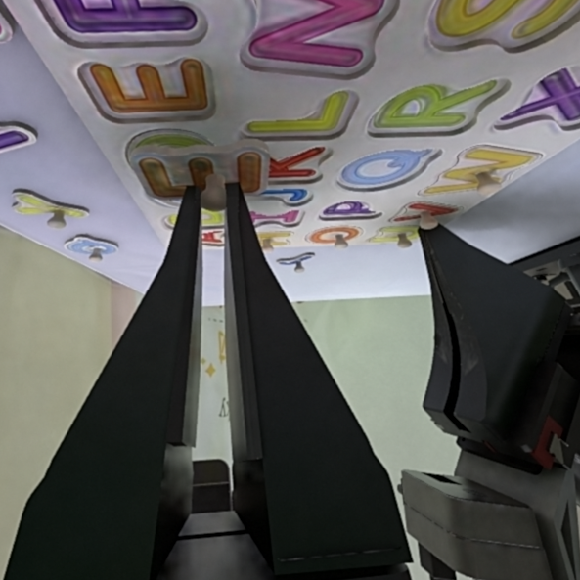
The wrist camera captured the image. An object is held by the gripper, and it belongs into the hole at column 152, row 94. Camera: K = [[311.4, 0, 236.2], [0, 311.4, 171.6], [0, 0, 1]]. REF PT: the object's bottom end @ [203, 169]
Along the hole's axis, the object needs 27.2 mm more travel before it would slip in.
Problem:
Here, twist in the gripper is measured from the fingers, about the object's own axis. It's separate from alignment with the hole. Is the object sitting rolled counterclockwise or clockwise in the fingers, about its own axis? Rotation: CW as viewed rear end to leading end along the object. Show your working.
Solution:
Across its leading end, its midline runs from [139, 172] to [268, 165]
Square in the fingers, that would run from [137, 168] to [267, 170]
So it's rolled about 7° counterclockwise
Answer: Counterclockwise
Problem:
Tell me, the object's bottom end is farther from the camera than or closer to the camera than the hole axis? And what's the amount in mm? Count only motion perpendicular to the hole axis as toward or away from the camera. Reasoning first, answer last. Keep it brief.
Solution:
Leading end at [203, 169], hole at [152, 94]
Gap along the axis ≈ 27.2 mm
Pushed straight in, it lands at [205, 109]
Its miss has a component of 8.2 px farther from the camera
Scale that way ≈ 1.82 px/mm
Offset = 8.2 / 1.82 = 4.5 mm
Answer: 4.5 mm farther
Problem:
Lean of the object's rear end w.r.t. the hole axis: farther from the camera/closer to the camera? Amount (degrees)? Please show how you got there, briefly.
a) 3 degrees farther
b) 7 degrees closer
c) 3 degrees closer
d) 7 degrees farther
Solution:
If it were straight, the object would be seen about 59° from end-on
It's seen about 56° from end-on
Its rear end leans 59 - 56 = 3° closer to the camera, so its leading end points farther from the camera
Answer: c
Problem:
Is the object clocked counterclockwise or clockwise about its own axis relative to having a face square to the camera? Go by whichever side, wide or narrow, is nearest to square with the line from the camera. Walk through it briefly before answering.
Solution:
Across its leading end, its midline runs from [139, 172] to [268, 165]
Square to the camera, that would run from [137, 167] to [267, 170]
So it's rolled about 8° counterclockwise
Answer: Counterclockwise
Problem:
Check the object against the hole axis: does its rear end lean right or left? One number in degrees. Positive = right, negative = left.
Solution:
0
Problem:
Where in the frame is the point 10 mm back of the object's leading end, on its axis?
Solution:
[202, 194]
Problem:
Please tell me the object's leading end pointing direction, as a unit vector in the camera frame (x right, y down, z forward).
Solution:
[-0.04, -0.83, 0.55]
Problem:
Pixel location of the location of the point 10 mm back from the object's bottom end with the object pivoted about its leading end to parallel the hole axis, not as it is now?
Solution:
[203, 195]
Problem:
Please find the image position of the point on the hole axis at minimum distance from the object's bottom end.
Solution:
[143, 157]
